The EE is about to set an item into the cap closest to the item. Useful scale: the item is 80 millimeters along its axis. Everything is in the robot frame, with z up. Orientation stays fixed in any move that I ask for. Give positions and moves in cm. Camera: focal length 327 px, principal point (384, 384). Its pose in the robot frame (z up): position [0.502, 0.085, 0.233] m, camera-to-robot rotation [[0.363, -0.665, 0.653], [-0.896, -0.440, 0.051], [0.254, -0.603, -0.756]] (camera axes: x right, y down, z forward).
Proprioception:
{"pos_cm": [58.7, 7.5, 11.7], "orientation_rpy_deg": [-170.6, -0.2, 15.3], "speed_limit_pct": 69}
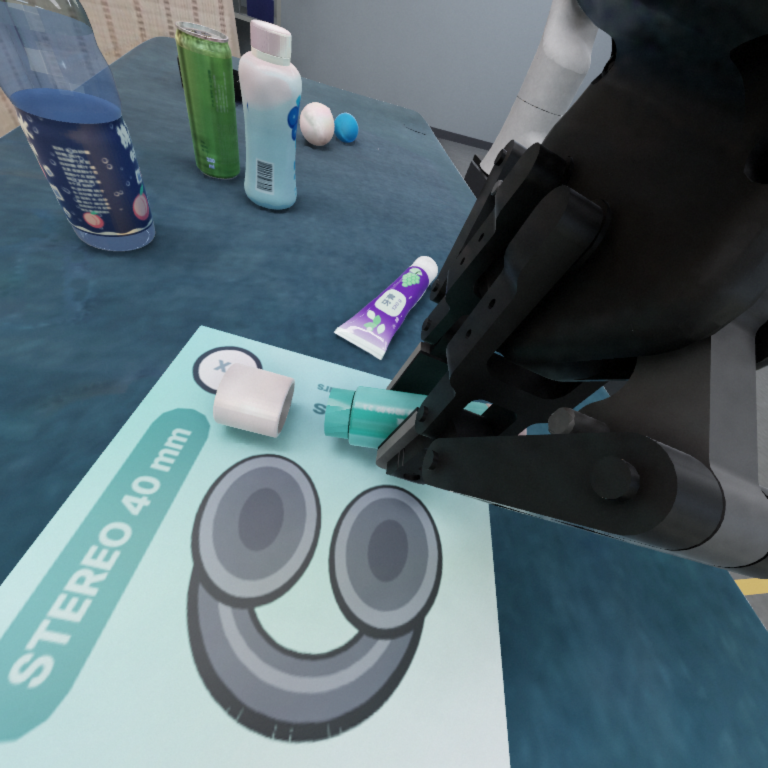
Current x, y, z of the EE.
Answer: [58.7, 7.5, 11.7]
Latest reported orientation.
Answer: [-170.6, -0.2, 15.3]
